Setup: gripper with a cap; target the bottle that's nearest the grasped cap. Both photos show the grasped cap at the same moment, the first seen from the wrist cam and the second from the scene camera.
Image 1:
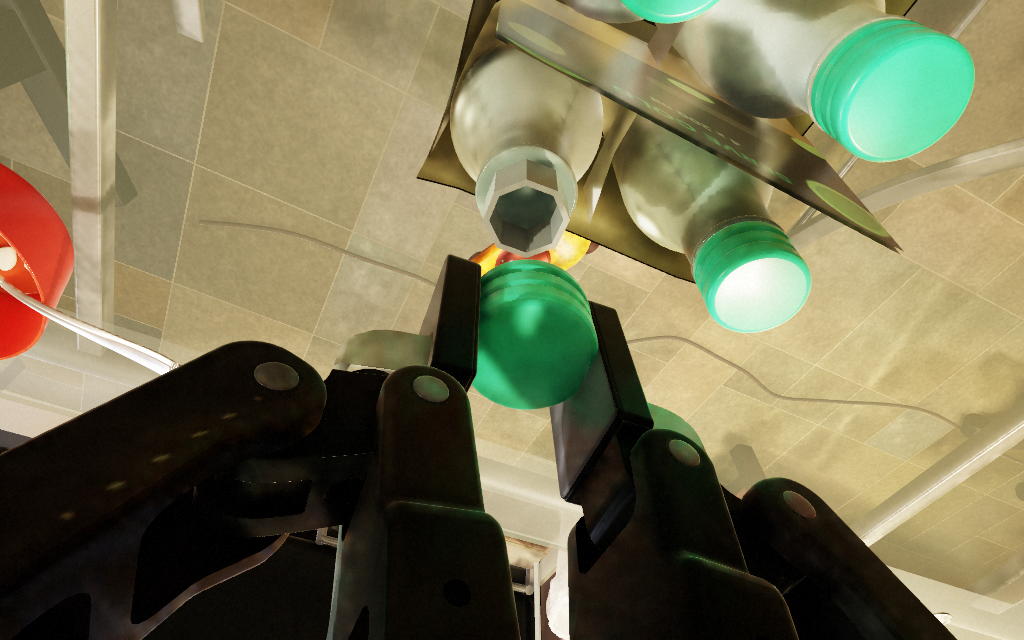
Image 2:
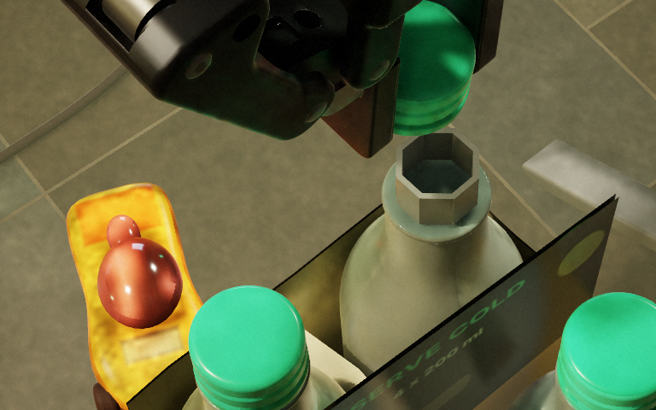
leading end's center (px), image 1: (526, 315)
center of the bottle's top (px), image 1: (525, 220)
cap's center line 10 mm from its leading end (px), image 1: (528, 342)
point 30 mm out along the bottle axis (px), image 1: (525, 293)
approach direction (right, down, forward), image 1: [0.02, -0.61, 0.80]
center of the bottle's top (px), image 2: (437, 162)
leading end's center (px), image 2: (409, 84)
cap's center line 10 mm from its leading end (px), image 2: (413, 61)
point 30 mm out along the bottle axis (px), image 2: (439, 89)
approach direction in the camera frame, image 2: [0.04, 0.50, 0.87]
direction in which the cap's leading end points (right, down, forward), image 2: [-0.04, 0.42, 0.91]
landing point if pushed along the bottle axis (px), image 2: (409, 152)
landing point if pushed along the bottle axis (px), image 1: (526, 246)

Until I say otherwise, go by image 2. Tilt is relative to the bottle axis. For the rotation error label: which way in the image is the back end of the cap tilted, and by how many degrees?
Right, 5°

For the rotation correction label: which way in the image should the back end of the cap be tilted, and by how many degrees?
Left, 5°

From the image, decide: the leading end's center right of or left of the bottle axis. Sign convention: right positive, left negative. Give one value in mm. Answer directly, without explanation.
-6.4

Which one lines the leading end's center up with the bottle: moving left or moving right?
right

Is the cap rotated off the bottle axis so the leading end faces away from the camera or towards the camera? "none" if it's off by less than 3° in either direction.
away

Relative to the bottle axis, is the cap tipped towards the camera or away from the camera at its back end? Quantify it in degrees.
5° towards

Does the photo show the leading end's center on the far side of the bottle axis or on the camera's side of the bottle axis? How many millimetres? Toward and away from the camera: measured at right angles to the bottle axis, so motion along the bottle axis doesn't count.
2.8 mm to the far side

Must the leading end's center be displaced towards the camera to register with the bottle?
yes
